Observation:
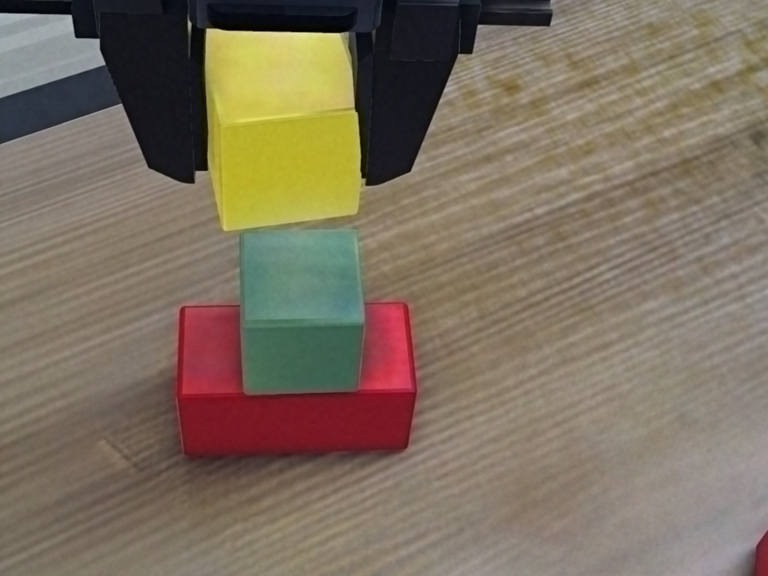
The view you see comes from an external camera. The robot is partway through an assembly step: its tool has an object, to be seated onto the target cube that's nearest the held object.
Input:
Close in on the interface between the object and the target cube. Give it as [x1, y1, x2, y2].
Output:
[100, 0, 560, 460]
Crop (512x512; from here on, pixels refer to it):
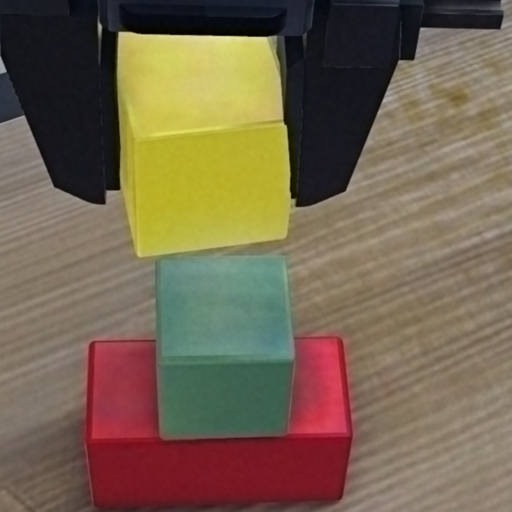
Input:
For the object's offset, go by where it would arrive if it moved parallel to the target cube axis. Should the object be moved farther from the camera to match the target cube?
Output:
No
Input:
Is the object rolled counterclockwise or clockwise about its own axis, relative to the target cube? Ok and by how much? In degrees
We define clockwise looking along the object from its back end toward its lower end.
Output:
9° counterclockwise
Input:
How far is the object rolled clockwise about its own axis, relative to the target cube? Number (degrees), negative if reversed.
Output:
-9
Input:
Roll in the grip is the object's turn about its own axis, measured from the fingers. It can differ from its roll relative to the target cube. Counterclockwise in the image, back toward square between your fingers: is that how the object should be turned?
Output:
No
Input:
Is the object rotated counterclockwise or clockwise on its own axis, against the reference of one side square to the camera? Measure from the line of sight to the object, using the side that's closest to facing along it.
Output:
counterclockwise
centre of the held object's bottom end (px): (198, 194)
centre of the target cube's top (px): (223, 305)
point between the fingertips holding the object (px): (198, 161)
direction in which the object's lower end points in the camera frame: [-0.09, 0.61, 0.79]
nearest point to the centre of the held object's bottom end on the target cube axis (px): (226, 197)
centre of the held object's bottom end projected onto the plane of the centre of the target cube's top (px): (198, 301)
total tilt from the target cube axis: 1°
